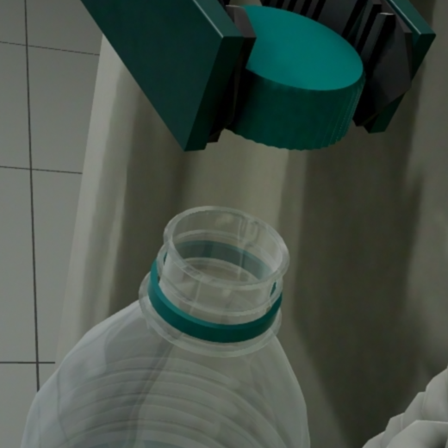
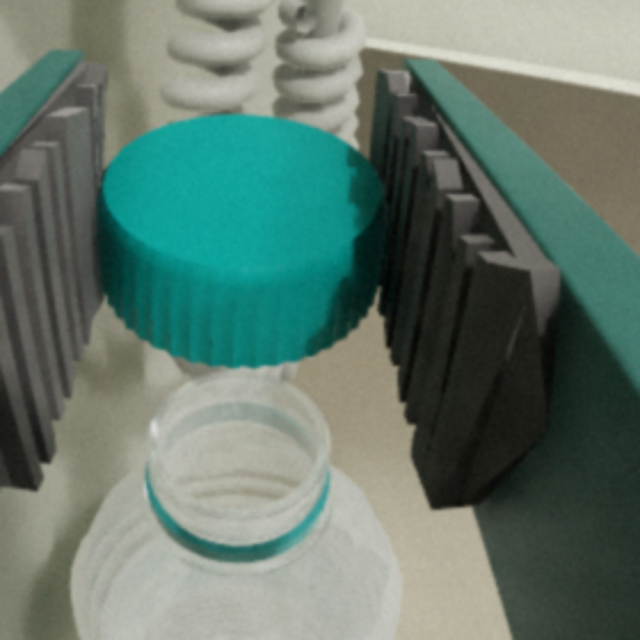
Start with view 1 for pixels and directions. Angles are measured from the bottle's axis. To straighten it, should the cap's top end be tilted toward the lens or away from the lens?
Away from the lens, 3 degrees.
